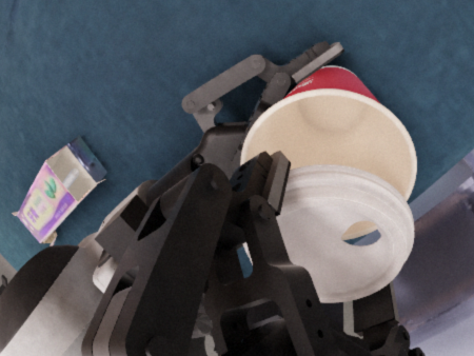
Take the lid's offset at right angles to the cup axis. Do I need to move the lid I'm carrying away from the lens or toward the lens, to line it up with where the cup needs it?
I need to move it toward the lens.
